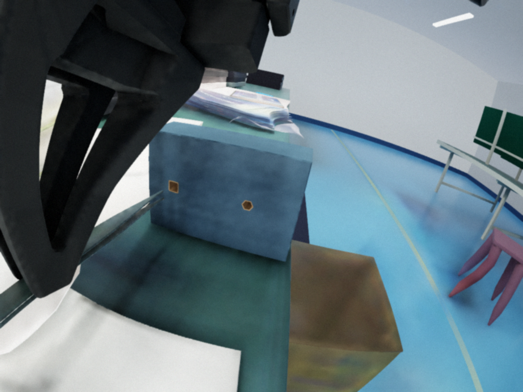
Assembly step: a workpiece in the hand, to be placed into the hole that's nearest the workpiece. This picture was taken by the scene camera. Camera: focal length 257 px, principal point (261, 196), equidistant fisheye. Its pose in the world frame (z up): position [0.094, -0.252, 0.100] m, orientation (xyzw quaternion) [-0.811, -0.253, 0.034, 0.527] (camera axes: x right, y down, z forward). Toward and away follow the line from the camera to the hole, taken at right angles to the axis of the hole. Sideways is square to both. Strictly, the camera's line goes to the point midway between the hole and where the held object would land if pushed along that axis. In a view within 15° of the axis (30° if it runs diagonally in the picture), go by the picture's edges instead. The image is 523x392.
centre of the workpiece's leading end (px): (163, 194)
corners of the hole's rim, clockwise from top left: (169, 181), (177, 183), (177, 192), (169, 190)

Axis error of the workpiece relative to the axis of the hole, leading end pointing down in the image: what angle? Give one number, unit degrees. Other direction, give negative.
+4

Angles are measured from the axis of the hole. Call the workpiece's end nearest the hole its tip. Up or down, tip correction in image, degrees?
Up 4°

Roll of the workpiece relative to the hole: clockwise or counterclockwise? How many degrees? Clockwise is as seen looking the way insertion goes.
Unclear from this view: probably between 3 degrees counterclockwise and 38 degrees counterclockwise. A closer look or another angle would help.

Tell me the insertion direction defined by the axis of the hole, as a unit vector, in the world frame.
[-0.26, 0.96, 0.00]

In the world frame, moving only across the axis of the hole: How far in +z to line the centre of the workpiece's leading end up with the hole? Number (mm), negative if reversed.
+0.2
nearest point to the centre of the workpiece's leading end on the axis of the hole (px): (163, 194)

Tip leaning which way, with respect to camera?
Away from the camera.

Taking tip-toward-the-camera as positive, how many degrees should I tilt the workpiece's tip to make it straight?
4 degrees

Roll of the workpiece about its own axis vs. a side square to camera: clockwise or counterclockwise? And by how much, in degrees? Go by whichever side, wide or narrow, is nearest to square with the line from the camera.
Can't tell exactly from this view: probably between 45 degrees clockwise and 10 degrees clockwise. A closer look or another angle would help.

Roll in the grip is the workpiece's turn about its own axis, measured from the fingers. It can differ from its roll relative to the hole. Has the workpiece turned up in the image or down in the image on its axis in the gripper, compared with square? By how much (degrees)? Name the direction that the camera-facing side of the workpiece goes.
Can't tell exactly from this view: somewhere between 29 degrees up and 6 degrees down. A closer look or another angle would help.
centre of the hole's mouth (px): (173, 186)
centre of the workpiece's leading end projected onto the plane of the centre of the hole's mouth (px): (172, 186)

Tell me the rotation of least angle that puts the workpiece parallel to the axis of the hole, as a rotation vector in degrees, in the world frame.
[5, 1, 0]
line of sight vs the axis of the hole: 38 degrees
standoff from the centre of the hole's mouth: 10.7 mm
